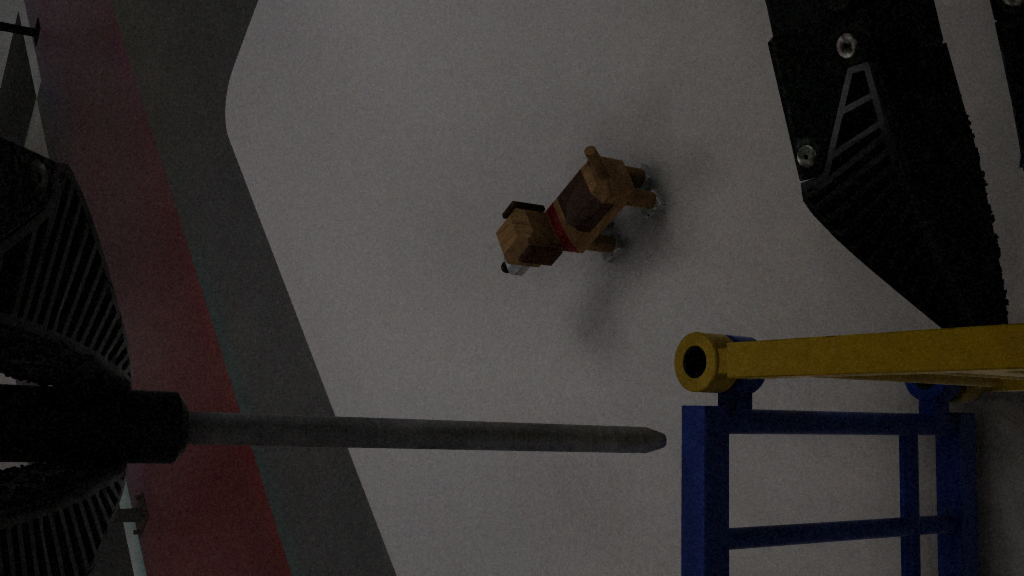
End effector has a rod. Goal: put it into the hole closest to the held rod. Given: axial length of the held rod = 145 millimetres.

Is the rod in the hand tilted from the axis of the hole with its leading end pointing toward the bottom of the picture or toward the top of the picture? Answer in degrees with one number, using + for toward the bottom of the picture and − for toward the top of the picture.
1
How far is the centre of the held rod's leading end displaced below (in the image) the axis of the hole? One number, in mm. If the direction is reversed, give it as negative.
18.4
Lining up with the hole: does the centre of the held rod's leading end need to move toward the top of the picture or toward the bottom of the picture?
up
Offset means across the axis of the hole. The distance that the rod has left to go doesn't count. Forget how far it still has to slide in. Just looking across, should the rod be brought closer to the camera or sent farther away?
closer
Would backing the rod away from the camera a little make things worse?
Yes
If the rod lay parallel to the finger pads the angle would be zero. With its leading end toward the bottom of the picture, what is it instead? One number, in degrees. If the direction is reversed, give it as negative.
0
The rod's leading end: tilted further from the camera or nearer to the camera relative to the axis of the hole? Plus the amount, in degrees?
5° nearer
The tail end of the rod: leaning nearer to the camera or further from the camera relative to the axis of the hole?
further
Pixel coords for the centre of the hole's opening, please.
(694, 361)
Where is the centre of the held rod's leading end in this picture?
(662, 440)
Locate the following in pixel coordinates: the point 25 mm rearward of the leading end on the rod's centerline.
(571, 438)
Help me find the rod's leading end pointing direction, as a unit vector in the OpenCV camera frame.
[0.86, 0.09, 0.50]
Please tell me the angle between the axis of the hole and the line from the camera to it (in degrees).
45
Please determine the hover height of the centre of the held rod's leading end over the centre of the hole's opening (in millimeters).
6.2
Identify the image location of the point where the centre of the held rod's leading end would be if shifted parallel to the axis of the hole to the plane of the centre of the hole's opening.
(681, 440)
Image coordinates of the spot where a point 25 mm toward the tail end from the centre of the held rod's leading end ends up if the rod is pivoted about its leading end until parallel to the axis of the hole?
(577, 440)
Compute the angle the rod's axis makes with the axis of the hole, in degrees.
5
